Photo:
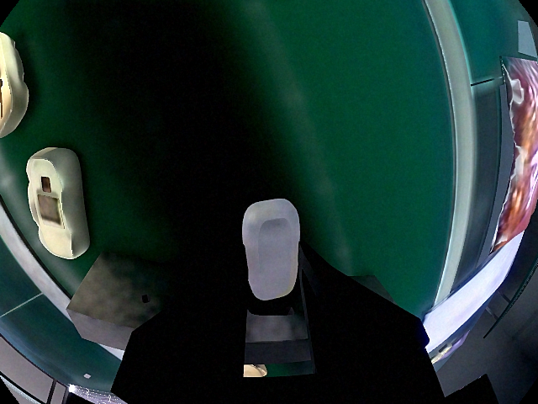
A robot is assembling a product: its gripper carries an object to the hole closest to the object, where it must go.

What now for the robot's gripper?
Tilt the object's rear end 12° to the right and 12° further from the camera, pivoting on its leading end. Turn it 5° clockwise, as seen from its rear end. Move the object 2.1 mm to the right and 5.6 mm nearer to the camera. Then slide it straight in.
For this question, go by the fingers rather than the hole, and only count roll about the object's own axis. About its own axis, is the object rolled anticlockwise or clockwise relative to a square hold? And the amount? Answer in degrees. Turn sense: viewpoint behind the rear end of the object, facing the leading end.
anticlockwise, 13°
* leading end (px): [273, 296]
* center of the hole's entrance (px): [271, 311]
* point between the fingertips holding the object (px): [272, 251]
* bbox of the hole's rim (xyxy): [247, 306, 294, 315]
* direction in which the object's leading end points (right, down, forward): [0.03, 0.87, 0.49]
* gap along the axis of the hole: 7.6 mm
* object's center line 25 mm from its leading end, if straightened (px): [284, 267]
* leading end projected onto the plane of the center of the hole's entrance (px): [270, 304]
